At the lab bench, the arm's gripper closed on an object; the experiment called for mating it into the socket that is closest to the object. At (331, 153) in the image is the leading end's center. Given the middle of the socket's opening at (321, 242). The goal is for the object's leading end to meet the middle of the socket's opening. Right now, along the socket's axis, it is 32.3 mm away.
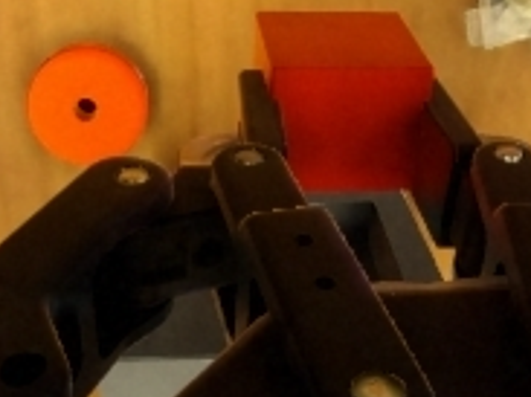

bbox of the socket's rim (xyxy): [245, 200, 406, 290]
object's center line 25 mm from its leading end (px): (340, 50)
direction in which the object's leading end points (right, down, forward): [0.01, 0.91, 0.42]
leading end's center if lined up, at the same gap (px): (333, 131)
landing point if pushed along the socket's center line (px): (319, 266)
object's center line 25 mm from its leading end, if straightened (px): (340, 50)

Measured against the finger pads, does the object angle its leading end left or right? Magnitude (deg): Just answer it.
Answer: 0°

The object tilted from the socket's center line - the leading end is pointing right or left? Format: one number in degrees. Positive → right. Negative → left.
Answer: 0

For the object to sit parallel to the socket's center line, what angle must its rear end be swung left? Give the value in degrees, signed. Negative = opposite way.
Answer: 0

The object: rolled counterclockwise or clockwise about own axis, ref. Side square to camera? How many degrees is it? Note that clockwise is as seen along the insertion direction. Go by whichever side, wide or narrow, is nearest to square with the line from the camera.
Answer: counterclockwise, 12°

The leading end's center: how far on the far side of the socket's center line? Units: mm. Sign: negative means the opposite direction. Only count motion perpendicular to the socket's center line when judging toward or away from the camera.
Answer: -10
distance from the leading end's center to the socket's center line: 10 mm
